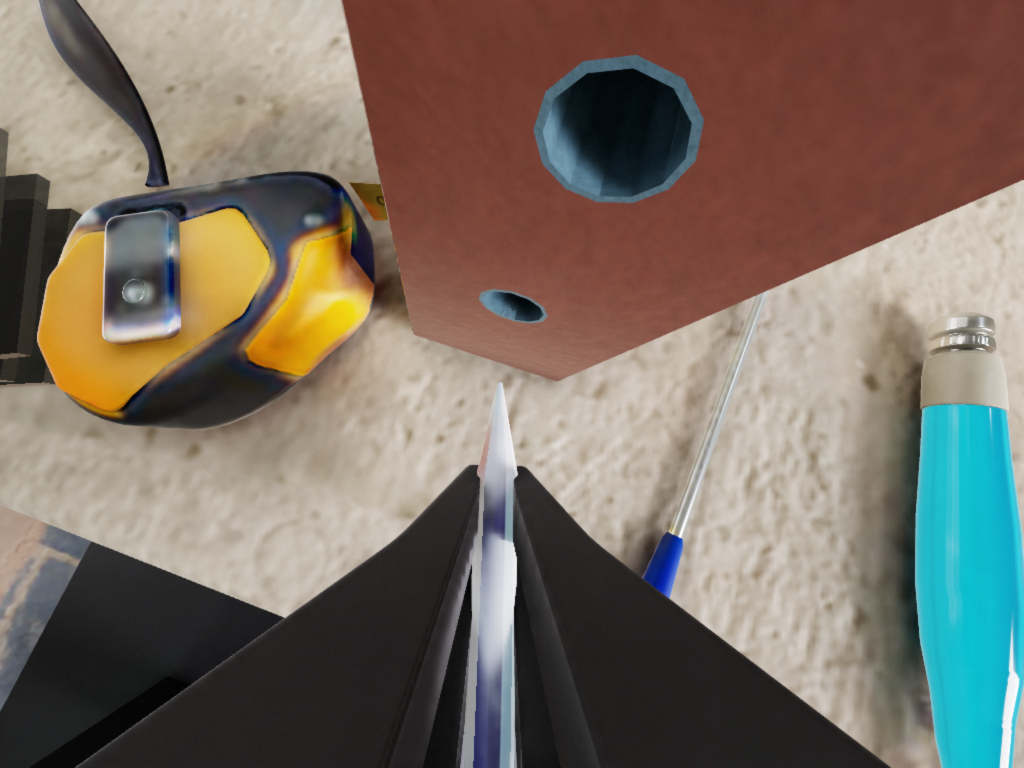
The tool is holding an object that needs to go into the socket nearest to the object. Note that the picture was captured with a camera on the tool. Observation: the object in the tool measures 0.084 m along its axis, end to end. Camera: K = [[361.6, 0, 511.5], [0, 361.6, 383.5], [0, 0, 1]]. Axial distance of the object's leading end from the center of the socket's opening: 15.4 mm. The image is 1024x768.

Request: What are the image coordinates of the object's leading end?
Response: (499, 383)

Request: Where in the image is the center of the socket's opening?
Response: (512, 307)

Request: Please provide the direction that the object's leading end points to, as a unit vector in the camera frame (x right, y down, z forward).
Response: [0.02, -0.95, 0.31]

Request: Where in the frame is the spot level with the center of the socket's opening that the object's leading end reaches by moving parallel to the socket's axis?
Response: (520, 312)

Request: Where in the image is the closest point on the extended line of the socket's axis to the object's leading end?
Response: (491, 379)

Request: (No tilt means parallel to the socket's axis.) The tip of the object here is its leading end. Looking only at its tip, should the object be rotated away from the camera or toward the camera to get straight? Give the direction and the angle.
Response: Toward the camera, 8°

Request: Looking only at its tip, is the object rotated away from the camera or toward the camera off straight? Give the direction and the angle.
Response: Away from the camera, 8°

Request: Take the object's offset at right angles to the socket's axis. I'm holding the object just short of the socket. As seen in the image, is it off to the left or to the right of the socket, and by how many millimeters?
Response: To the right, 2 mm

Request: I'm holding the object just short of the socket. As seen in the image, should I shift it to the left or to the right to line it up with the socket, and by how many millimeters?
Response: To the left, 2 mm

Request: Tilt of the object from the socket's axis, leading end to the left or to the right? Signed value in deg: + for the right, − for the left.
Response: -14

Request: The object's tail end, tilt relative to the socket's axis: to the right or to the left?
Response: right

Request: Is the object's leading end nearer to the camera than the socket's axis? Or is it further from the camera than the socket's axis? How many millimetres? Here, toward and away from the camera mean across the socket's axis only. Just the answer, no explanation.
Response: further, 1 mm

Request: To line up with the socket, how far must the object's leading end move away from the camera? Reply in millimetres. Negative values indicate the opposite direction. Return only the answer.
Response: -1

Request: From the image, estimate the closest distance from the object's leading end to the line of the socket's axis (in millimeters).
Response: 2 mm
